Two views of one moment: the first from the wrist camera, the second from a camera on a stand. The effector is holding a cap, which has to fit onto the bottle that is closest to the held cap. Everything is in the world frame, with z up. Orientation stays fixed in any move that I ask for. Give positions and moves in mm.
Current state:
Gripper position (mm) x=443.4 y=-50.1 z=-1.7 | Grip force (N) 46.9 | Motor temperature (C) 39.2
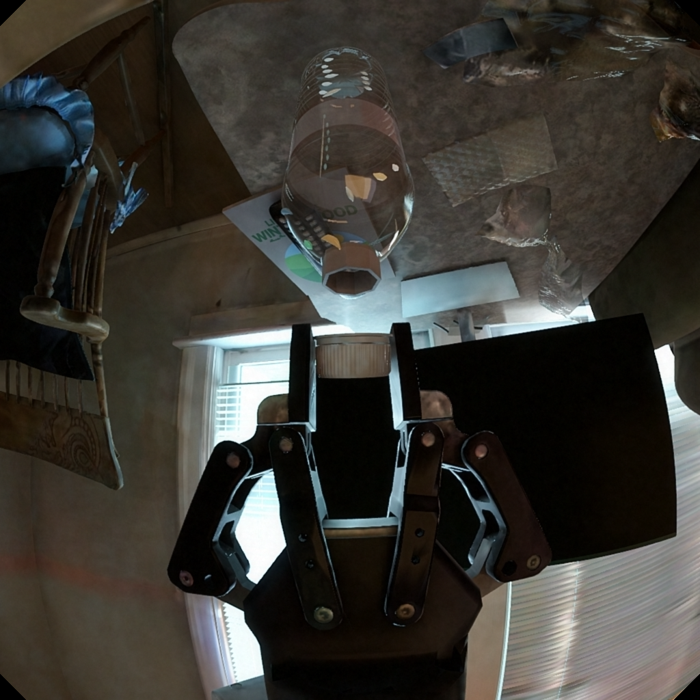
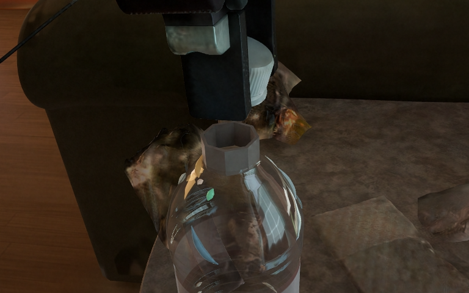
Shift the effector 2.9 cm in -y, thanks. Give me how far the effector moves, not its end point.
x=0.0 y=-29.0 z=0.0

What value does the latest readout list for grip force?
46.9 N

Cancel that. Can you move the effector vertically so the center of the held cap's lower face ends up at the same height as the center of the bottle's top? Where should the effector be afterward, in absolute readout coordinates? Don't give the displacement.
x=443.4 y=-50.1 z=-24.6
